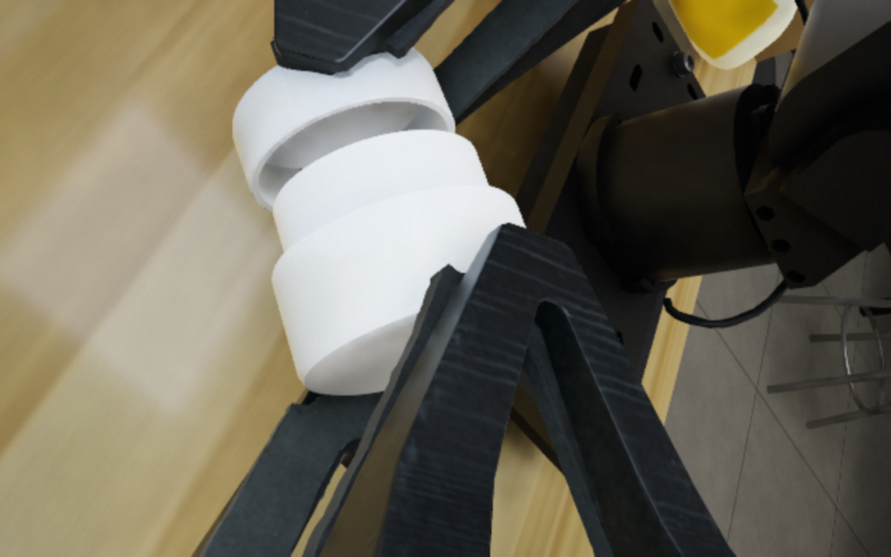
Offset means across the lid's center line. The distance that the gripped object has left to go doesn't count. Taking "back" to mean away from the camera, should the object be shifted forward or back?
back

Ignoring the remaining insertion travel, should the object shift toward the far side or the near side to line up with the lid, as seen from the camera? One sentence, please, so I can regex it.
It should shift toward the far side.

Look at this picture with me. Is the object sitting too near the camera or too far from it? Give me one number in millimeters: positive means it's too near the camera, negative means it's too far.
+15 mm

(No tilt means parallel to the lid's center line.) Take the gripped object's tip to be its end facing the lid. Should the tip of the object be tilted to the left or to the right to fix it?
The tip should be tilted to the left.

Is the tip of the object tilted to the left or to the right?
The tip is tilted to the right.

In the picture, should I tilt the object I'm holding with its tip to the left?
Yes
